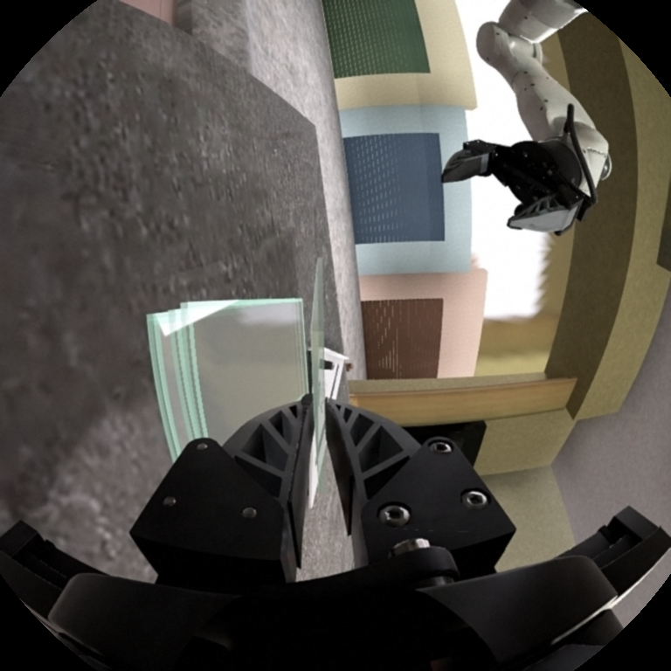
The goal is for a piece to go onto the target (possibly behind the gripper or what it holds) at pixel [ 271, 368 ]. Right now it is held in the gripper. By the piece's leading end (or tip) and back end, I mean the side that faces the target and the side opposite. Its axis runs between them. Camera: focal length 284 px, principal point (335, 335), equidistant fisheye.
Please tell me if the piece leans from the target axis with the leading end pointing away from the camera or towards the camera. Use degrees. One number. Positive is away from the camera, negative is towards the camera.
-13
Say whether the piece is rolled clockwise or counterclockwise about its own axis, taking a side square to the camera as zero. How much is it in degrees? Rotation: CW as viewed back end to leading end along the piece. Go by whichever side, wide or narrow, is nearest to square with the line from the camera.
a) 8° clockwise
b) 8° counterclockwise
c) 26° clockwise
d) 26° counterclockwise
d
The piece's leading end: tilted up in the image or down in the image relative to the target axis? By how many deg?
0°
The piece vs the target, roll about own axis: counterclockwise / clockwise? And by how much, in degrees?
17° counterclockwise
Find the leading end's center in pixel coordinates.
(316, 346)
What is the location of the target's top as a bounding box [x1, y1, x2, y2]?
[183, 298, 309, 500]
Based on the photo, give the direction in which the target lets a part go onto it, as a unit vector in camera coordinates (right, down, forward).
[-0.98, 0.03, 0.19]
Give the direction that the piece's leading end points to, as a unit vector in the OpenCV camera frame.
[-1.00, 0.01, -0.05]
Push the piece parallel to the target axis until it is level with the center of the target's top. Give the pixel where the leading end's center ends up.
(271, 347)
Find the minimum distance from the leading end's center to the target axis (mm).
13.1
